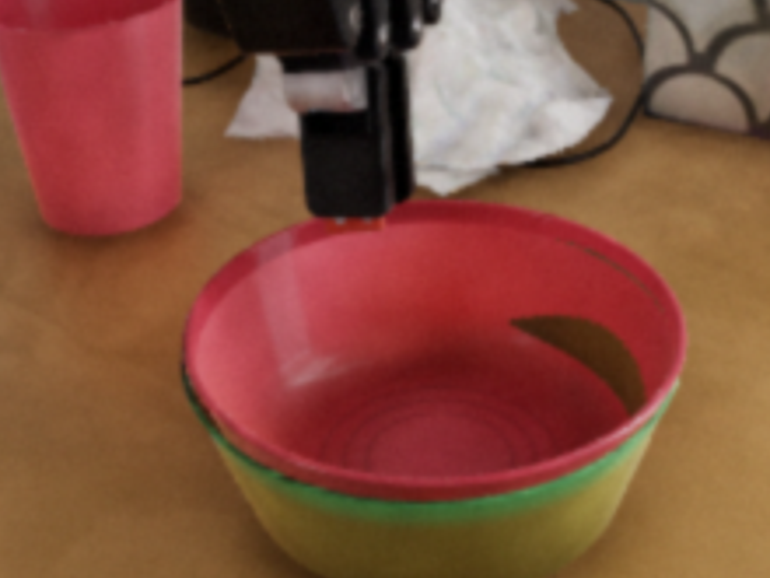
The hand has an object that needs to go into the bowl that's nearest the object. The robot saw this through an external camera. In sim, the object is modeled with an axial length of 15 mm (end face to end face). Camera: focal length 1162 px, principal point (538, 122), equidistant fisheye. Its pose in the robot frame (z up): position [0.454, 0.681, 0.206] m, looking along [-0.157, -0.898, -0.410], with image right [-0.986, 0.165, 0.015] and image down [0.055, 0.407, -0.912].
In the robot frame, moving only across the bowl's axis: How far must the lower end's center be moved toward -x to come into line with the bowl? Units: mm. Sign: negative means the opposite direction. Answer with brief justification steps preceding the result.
Move to the right ≈ 18.4 mm, along [-1.00, 0.03, 0.00]
Move away from the viewer ≈ -27.2 mm, along [-0.03, -1.00, 0.00]
x: 18.4 × -1.0 + -27.2 × -0.03 = -17.6 mm
Answer: +17.6
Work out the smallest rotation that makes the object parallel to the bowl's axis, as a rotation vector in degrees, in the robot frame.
[-16, -1, 0]
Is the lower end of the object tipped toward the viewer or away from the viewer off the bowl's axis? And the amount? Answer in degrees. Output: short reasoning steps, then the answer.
If it were straight, the object would be seen about 61° from end-on
It's seen about 76° from end-on
Its top leans 76 - 61 = 15° away from the viewer, so its lower end points toward the viewer
Answer: 15° toward
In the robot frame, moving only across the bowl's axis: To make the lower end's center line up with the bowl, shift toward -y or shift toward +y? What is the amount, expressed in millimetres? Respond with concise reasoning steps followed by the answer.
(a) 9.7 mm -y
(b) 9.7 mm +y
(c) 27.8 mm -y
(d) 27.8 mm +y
Move to the right ≈ 18.4 mm, along [-1.00, 0.03, 0.00]
Move away from the viewer ≈ -27.2 mm, along [-0.03, -1.00, 0.00]
y: 18.4 × 0.03 + -27.2 × -1.0 = 27.8 mm
Answer: d
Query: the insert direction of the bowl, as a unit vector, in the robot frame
[0.00, 0.00, -1.00]
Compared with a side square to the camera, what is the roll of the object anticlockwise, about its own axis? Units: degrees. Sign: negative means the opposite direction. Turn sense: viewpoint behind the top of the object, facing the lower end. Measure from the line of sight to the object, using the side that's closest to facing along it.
0
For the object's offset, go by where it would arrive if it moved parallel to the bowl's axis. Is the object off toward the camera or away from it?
away
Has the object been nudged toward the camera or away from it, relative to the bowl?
Away from it
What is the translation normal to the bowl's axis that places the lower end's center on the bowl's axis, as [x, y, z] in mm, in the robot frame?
[-17.6, 27.7, 0.0]
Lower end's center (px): (354, 227)
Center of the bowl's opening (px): (434, 318)
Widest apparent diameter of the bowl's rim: 485 px
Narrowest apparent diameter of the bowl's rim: 272 px
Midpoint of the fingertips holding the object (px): (362, 206)
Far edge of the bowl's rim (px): (422, 204)
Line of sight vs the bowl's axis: 56°
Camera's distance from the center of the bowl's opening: 28.2 cm
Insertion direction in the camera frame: [-0.01, 0.91, 0.41]
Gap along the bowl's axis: 11.1 mm
